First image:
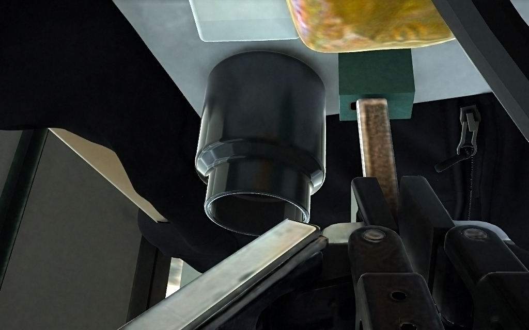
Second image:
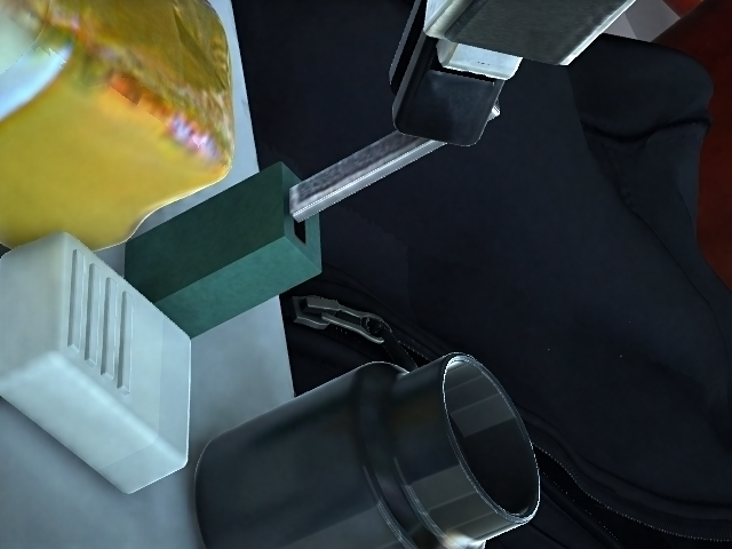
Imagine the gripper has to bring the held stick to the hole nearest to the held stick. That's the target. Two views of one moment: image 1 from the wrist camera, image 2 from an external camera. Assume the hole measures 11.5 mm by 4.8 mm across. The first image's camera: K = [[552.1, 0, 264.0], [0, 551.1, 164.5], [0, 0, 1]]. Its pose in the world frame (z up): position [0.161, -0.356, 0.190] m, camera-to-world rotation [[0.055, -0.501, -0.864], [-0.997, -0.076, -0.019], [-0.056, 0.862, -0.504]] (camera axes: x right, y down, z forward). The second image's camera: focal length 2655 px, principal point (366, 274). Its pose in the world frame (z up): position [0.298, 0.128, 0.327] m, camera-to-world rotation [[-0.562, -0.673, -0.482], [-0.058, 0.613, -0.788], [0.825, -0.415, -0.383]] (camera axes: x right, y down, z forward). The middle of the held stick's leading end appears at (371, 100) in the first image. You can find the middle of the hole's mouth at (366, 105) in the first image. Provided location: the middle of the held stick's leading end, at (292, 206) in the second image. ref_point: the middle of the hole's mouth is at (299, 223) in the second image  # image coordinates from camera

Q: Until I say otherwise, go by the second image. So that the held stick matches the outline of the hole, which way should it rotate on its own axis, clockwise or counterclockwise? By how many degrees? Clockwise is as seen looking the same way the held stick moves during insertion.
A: 4.5° counterclockwise

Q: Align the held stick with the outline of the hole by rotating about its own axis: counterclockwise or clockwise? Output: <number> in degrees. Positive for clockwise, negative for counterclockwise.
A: -4.5

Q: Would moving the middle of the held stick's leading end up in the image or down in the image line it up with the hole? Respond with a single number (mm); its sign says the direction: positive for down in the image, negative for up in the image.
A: 4.4

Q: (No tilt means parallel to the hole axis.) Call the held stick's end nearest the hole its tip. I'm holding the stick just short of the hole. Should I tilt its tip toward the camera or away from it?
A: Away from the camera.

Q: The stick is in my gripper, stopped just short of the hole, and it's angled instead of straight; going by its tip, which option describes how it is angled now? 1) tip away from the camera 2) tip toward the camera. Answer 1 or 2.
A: 2

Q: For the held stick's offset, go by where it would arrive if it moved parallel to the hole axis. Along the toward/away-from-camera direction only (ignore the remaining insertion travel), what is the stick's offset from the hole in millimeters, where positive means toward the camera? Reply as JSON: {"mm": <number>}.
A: {"mm": 1.9}

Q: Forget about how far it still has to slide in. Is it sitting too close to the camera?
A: Yes

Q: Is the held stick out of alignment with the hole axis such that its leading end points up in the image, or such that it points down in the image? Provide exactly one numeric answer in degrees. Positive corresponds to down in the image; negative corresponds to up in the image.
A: 0.7
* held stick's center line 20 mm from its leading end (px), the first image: (376, 148)
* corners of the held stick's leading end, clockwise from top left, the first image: (356, 97), (386, 96), (385, 103), (355, 104)
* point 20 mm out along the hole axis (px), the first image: (368, 152)
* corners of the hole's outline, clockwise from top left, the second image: (293, 201), (304, 211), (305, 245), (294, 234)
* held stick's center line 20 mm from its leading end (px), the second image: (360, 169)
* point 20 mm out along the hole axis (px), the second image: (366, 188)
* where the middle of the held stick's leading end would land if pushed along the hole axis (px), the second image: (288, 208)
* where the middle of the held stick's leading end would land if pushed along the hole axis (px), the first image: (370, 97)

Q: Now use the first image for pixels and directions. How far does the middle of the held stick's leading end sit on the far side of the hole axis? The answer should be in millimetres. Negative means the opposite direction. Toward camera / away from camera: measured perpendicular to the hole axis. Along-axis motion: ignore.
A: -4.5

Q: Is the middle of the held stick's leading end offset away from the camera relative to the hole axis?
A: no

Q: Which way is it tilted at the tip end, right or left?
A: left

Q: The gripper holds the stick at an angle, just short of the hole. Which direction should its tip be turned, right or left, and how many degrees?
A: Right, 2.8 degrees
